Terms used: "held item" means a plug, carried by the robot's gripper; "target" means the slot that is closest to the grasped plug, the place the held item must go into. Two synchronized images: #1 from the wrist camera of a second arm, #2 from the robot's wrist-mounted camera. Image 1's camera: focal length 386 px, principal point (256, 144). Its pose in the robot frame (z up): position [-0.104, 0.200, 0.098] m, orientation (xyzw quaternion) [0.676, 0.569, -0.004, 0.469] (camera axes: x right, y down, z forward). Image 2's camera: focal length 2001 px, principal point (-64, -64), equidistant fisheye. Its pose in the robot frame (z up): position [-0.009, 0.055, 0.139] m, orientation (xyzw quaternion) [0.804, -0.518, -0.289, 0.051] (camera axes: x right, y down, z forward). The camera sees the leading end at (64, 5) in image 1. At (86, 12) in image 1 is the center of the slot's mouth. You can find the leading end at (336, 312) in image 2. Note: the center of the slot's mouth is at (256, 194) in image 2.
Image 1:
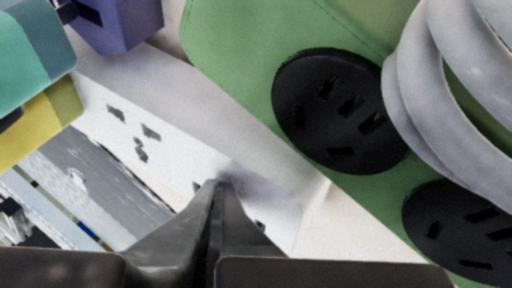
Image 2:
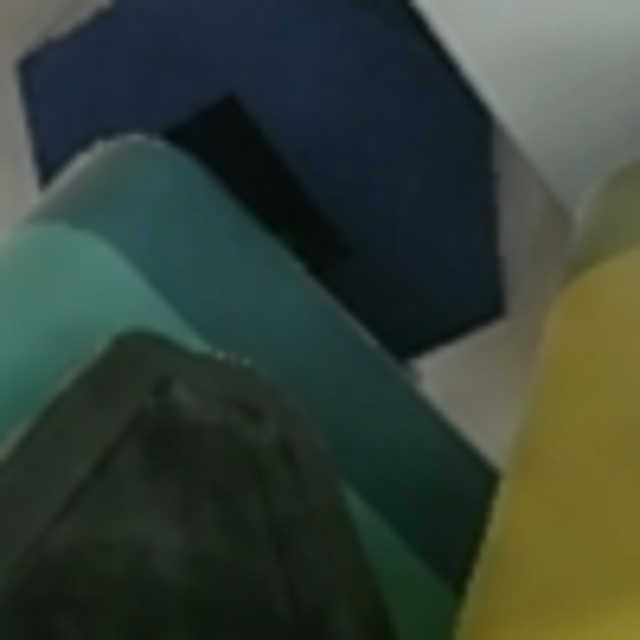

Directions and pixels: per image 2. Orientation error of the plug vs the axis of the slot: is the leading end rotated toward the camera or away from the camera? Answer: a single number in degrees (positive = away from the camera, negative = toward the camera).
+1
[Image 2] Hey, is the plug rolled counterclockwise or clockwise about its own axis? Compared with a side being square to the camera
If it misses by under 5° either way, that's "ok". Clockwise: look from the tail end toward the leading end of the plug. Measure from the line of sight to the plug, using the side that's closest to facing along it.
clockwise
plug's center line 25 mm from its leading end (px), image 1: (7, 36)
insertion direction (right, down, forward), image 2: [0.41, -0.38, 0.83]
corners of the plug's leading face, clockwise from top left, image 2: (244, 262), (290, 222), (428, 363), (379, 400)
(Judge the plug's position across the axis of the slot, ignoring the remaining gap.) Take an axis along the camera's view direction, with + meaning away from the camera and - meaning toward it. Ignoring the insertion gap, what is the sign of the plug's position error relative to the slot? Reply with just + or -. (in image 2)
+
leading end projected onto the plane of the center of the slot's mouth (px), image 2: (341, 301)
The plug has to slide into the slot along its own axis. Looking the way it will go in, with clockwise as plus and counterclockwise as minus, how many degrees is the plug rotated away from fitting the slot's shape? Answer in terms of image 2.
-12°
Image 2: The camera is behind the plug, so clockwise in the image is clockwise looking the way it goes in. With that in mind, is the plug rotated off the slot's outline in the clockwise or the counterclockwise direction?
It's rotated off in the counterclockwise direction.
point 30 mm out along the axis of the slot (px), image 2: (111, 443)
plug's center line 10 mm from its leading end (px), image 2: (287, 384)
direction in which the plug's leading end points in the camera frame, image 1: [0.46, -0.64, 0.61]
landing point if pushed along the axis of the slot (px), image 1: (68, 4)
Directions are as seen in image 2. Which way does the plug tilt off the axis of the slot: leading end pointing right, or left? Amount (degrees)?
right, 5°
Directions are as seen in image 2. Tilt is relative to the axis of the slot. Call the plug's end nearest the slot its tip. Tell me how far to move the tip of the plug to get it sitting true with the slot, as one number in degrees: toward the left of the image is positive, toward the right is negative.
5°
